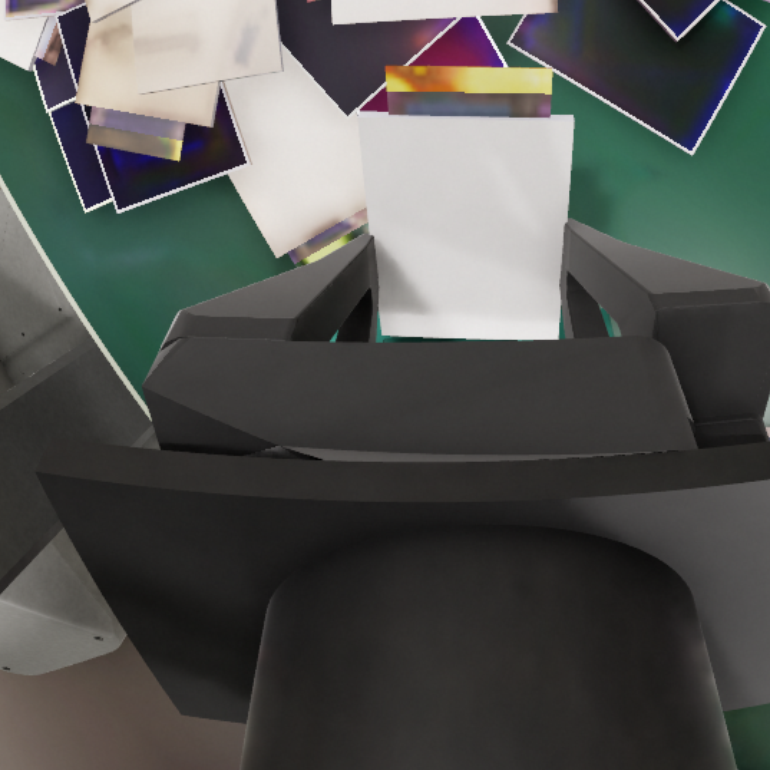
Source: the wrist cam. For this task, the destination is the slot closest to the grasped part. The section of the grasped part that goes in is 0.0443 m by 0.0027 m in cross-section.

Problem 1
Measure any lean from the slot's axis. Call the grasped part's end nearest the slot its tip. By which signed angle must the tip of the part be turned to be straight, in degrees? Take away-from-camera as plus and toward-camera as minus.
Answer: -11°

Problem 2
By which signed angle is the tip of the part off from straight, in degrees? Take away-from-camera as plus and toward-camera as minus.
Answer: +11°

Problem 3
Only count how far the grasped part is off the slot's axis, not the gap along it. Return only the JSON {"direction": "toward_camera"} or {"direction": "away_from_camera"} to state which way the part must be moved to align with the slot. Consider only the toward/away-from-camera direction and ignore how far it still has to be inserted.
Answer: {"direction": "away_from_camera"}

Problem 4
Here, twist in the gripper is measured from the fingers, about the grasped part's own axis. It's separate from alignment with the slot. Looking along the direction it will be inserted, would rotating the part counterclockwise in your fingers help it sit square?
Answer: Yes

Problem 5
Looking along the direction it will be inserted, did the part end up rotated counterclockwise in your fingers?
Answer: No

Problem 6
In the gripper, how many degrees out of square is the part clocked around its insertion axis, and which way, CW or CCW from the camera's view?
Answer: 4° CW

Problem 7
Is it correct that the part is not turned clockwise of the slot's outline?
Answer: No

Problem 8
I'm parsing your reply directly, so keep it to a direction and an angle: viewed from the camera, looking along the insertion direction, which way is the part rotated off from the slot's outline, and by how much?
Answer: clockwise 2°
